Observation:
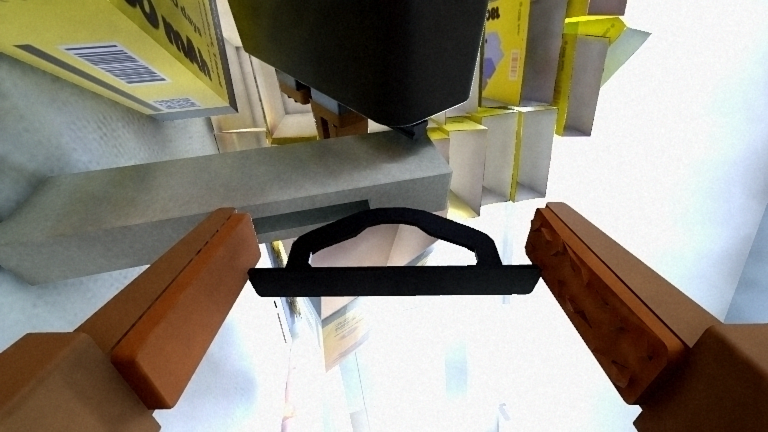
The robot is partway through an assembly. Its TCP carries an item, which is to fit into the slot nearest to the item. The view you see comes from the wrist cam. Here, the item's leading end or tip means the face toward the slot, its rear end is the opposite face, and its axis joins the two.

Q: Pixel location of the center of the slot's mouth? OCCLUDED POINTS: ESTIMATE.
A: [289, 220]

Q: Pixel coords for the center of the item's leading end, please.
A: [391, 209]

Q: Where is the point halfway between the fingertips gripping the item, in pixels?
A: [390, 232]

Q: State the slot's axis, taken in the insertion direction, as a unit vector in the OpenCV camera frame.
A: [-0.23, -0.67, 0.71]

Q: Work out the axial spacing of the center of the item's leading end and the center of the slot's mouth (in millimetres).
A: 16.4 mm

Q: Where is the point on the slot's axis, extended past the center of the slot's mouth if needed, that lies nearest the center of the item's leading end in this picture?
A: [289, 258]

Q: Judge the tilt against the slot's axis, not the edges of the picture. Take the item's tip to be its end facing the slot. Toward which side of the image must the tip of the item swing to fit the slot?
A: Left

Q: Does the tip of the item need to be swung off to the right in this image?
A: No.

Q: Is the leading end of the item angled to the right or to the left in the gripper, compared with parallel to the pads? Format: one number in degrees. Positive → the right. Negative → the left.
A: 0

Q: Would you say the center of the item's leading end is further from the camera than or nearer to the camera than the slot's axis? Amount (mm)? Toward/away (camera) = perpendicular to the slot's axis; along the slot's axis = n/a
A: nearer, 12.6 mm

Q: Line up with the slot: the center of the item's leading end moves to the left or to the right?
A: left
